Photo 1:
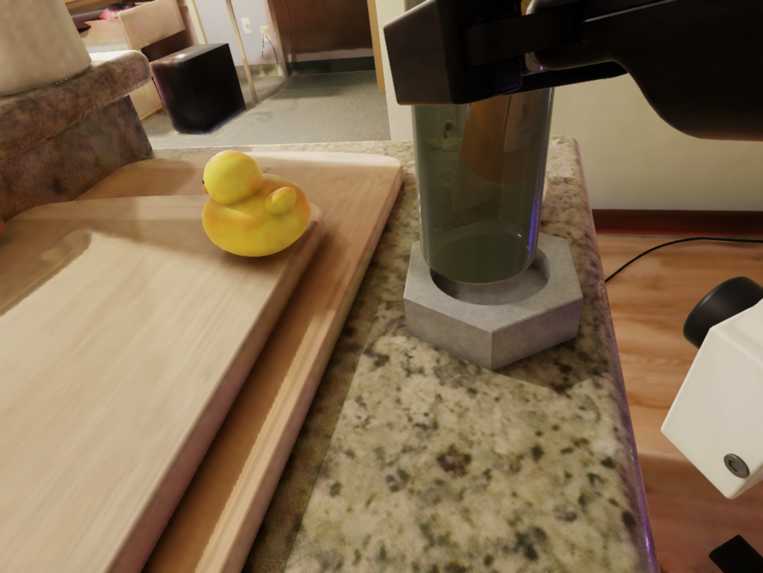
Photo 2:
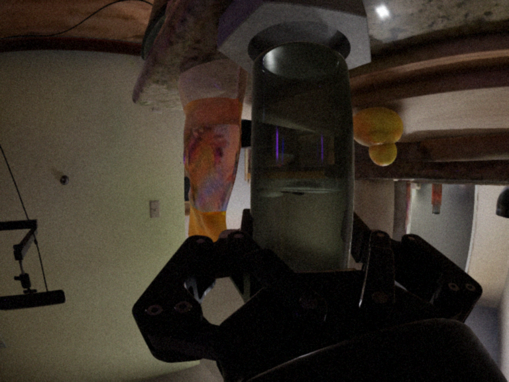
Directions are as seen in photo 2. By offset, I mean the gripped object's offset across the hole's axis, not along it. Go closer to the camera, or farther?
Closer.
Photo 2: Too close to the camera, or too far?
Too far.
